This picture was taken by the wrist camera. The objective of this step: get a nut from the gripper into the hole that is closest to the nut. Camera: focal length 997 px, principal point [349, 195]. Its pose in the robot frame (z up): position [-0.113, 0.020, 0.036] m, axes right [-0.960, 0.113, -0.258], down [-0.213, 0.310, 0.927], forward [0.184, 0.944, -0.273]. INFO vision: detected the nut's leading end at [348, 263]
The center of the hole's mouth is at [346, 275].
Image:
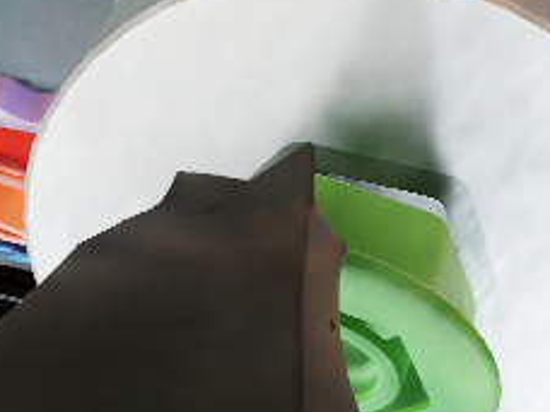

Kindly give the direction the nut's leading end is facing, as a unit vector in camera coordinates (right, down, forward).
[0.26, -0.73, 0.63]
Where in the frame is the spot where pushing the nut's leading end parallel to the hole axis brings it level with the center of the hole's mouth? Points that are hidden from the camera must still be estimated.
[352, 228]
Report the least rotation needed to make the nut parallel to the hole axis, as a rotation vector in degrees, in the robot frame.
[14, -9, -4]
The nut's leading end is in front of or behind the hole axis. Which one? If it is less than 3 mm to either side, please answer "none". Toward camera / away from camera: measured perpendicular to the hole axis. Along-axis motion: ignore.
in front
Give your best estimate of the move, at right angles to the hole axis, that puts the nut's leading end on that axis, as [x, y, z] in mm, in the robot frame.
[0.2, 5.0, 4.0]
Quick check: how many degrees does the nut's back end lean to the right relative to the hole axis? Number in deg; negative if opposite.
-9.2
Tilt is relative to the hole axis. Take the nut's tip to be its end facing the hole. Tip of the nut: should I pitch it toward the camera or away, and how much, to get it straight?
Away, 14.9°
